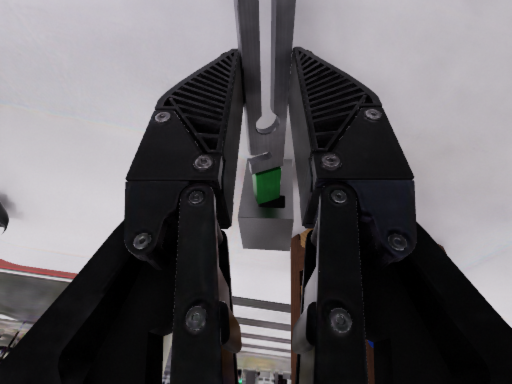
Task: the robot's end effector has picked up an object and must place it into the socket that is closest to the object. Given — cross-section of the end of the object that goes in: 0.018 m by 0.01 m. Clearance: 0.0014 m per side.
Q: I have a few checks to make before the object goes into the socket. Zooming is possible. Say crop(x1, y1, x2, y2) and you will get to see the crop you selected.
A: crop(190, 120, 320, 250)
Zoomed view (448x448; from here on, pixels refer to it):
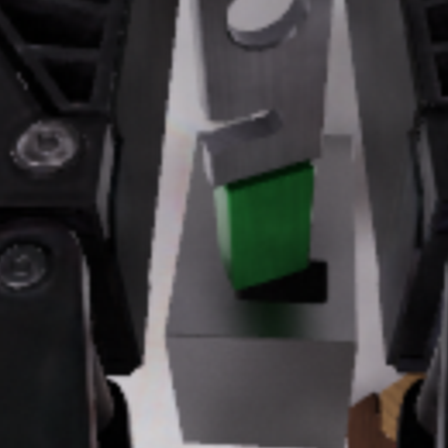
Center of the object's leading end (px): (264, 263)
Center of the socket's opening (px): (282, 280)
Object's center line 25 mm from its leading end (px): (263, 194)
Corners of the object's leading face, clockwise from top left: (219, 258), (293, 235), (309, 269), (233, 293)
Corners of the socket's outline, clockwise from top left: (238, 257), (328, 260), (328, 304), (234, 300)
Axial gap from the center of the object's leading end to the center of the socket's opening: 0.004 m
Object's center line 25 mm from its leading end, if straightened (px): (262, 183)
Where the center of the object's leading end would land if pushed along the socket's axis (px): (264, 274)
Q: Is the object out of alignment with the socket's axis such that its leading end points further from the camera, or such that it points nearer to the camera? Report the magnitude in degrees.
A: 7° further
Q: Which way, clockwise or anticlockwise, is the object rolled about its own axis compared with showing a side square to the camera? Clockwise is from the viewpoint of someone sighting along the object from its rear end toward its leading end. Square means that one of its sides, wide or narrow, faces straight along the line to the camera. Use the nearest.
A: Anticlockwise
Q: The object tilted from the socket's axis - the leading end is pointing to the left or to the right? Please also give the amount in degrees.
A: 0°
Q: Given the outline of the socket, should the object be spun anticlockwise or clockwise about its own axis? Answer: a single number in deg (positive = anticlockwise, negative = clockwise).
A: -24
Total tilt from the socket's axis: 7°
